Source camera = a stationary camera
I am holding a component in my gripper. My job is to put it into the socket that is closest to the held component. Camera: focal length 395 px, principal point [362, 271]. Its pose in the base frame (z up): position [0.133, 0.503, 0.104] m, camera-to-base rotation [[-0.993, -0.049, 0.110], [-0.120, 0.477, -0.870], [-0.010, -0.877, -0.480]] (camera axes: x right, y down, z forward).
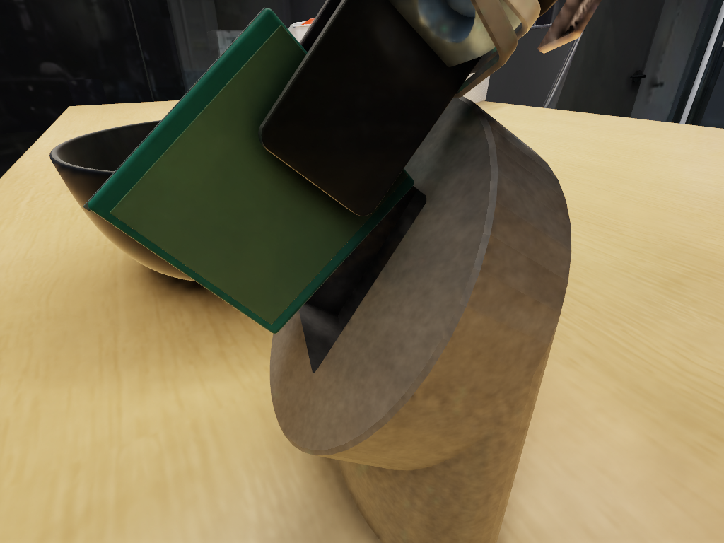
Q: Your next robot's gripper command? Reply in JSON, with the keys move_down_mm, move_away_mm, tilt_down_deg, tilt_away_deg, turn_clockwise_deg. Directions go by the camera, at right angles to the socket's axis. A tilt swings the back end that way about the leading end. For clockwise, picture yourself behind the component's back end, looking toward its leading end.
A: {"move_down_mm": 1.8, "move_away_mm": 0.2, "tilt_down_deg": 16, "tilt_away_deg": 3, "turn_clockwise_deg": 9}
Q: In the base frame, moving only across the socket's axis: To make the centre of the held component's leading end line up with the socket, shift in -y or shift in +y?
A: +y
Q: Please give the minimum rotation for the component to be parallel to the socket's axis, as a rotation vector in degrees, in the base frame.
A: [-7, 15, 1]
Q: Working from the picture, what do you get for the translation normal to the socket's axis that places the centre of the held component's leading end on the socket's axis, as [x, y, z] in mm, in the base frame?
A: [0.8, 0.7, -1.5]
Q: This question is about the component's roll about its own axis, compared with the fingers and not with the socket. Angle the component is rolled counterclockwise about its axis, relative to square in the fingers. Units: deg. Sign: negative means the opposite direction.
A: +0.8
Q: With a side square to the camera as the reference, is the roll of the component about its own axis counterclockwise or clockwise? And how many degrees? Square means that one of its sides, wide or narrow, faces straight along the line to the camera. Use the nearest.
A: 0.7° clockwise
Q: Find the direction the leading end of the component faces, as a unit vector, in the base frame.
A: [-0.62, -0.22, -0.76]
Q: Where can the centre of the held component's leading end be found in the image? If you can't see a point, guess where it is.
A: [328, 241]
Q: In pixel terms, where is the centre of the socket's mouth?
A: [349, 259]
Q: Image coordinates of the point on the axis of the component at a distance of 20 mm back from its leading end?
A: [256, 176]
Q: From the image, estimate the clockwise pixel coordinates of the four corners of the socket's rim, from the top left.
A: [379, 160], [429, 197], [313, 375], [296, 300]
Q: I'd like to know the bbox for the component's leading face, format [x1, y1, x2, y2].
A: [259, 167, 419, 337]
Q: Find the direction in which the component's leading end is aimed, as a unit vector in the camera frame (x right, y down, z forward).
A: [0.65, 0.59, 0.48]
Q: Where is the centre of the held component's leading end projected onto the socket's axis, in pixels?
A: [324, 248]
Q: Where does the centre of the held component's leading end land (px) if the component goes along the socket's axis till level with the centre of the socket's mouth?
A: [352, 252]
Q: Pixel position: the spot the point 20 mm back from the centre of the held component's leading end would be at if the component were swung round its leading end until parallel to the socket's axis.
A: [240, 200]
